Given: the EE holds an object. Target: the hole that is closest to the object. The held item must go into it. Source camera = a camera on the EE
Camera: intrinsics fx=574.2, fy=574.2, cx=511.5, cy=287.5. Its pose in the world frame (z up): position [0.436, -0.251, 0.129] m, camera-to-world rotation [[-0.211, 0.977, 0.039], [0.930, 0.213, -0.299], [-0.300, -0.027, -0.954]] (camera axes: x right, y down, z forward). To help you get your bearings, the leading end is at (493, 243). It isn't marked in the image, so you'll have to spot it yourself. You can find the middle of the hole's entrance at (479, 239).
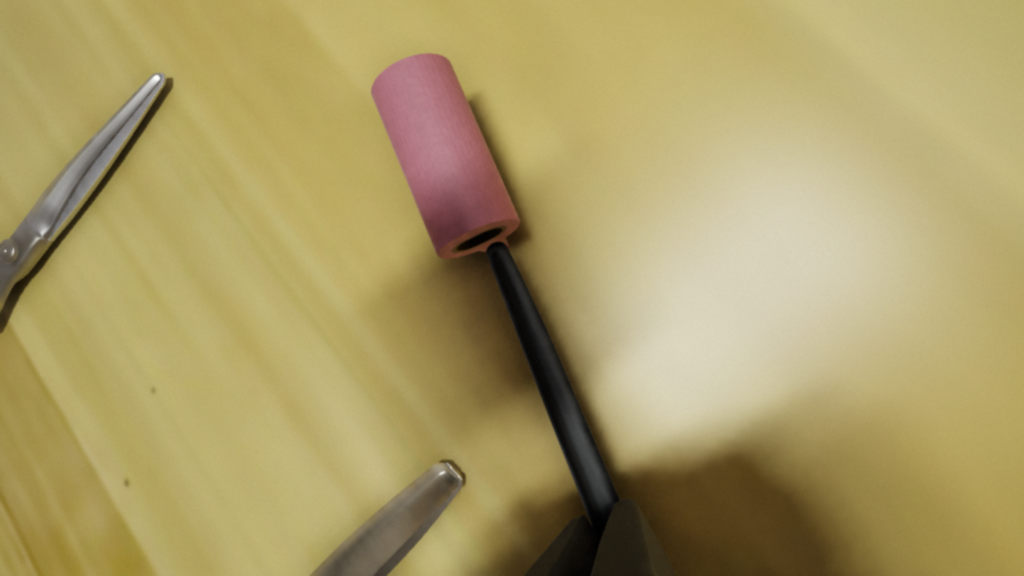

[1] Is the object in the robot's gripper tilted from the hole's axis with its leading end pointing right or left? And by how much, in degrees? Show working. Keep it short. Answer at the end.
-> Leading end at (493, 243)
30 mm back along its center line: (550, 383)
If it were straight, that would be at (553, 382)
The difference has a component of 2.6 px left
At about 5.17 px/mm, that's 2.6 / 5.17 = 0.5 mm
Its back end leans asin(0.5 / 30) = 1° that way, so its leading end points right
=> Right, 1°
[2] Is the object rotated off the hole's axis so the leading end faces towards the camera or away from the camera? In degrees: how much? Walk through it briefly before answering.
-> If it were straight, the object would be seen about 77° from end-on
It's seen about 76° from end-on
Its back end leans 77 - 76 = 1° towards the camera, so its leading end points away from the camera
=> Away, 1°
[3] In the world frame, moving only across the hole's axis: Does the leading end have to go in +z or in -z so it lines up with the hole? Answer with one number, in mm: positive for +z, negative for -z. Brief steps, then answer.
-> Move right ≈ -2.4 mm, along [-0.58, 0.77, -0.27]
Move away from the camera ≈ -0.5 mm, along [0.16, -0.22, -0.96]
z: -2.4 × -0.27 + -0.5 × -0.96 = 1.1 mm
=> 1.1
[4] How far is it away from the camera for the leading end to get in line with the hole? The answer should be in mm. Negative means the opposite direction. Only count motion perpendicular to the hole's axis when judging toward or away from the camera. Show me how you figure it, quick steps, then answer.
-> Leading end at (493, 243), hole at (479, 239)
Gap along the axis ≈ 1.7 mm
Pushed straight in, it lands at (490, 235)
Its miss has a component of 0.6 px away from the camera
Scale that way ≈ 1.22 px/mm
Offset = 0.6 / 1.22 = 0.5 mm
=> -0.5
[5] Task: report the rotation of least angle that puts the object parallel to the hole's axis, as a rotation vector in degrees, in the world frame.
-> [-1, 1, 1]
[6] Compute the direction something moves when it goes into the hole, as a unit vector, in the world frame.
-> [-0.80, -0.60, 0.00]
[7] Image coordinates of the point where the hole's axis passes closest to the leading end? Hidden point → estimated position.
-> (482, 247)
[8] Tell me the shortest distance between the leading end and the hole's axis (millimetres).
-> 2.4 mm
